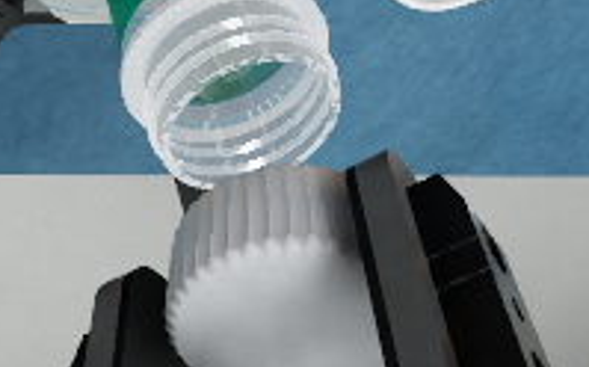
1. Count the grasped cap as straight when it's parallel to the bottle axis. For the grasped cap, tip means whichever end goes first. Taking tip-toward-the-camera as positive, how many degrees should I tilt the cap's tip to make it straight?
11 degrees
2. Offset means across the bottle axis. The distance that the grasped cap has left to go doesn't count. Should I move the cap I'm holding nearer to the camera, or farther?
I should move it nearer.
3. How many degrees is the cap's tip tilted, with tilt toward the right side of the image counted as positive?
15°
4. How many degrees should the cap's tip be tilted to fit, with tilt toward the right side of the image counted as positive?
-15°
